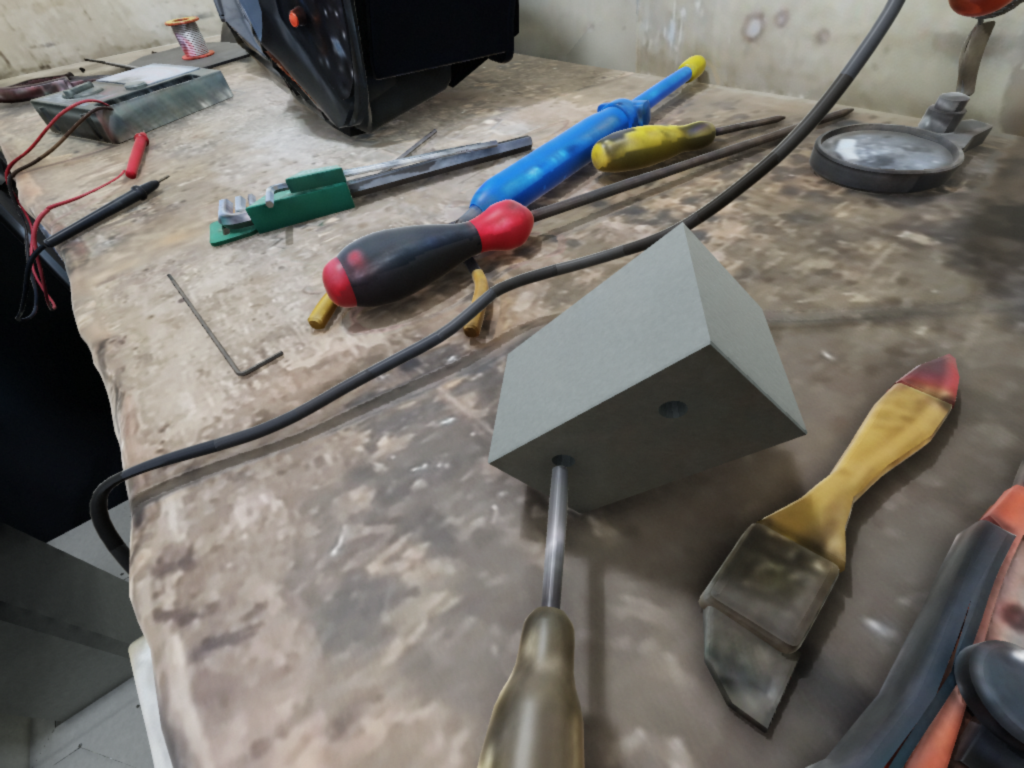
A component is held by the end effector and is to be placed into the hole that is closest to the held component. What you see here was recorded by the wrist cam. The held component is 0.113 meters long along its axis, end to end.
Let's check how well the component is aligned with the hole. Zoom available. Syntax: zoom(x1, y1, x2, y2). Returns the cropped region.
zoom(470, 430, 630, 590)
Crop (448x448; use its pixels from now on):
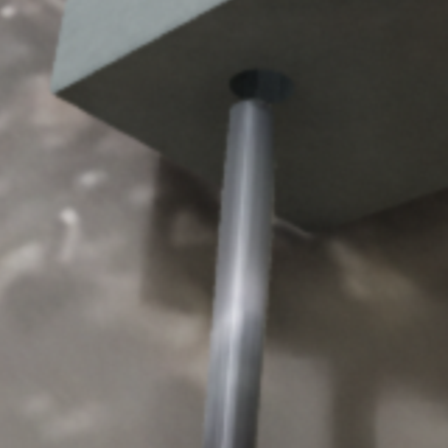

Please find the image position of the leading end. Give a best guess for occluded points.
(253, 106)

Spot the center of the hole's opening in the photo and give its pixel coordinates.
(261, 86)

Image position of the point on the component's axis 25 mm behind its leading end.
(239, 353)

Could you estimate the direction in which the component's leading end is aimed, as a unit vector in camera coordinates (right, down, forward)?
[0.12, -0.70, 0.71]

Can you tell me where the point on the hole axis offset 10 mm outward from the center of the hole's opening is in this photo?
(256, 177)

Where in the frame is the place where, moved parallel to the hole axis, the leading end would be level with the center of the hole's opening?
(254, 82)

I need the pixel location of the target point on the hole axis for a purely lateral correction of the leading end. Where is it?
(260, 110)

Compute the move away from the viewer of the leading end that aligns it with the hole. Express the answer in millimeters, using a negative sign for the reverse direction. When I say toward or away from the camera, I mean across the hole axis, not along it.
+0.6

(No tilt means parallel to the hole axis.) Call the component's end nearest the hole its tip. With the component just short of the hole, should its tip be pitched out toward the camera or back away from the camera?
Out toward the camera

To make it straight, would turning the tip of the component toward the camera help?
Yes

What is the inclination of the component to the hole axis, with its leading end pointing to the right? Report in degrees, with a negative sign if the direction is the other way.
0
